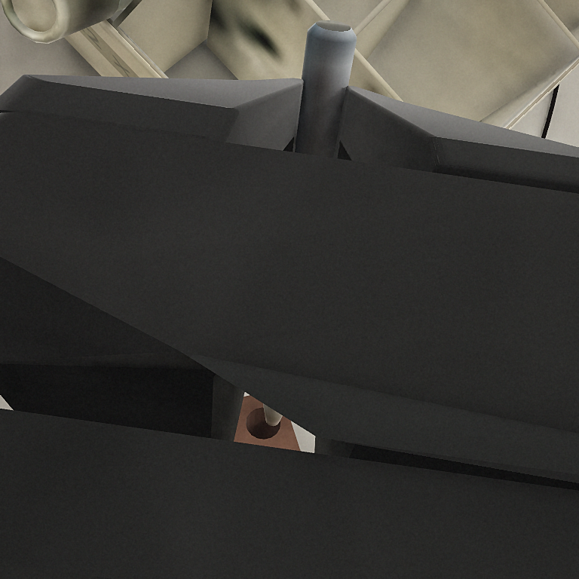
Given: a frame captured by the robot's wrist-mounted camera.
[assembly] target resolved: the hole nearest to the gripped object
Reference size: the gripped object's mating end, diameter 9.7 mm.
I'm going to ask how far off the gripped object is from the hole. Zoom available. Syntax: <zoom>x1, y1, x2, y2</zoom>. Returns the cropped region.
<zoom>210, 370, 310, 470</zoom>
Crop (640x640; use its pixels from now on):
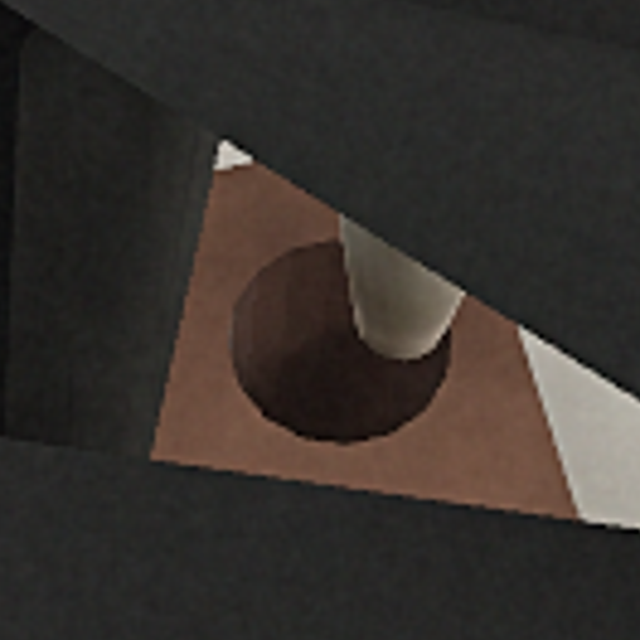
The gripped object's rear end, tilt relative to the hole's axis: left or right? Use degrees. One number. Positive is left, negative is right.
0
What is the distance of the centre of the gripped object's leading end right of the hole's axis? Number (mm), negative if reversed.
+3
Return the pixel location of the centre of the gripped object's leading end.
(400, 321)
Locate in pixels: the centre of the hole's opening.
(340, 339)
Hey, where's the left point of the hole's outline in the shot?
(228, 324)
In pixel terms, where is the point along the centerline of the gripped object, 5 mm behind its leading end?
(408, 270)
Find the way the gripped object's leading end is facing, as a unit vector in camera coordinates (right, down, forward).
[-0.11, 0.73, 0.67]
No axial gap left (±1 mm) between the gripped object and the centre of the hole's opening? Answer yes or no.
No
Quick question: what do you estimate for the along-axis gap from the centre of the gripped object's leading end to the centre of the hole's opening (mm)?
3 mm
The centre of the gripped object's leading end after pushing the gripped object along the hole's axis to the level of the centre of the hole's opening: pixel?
(396, 347)
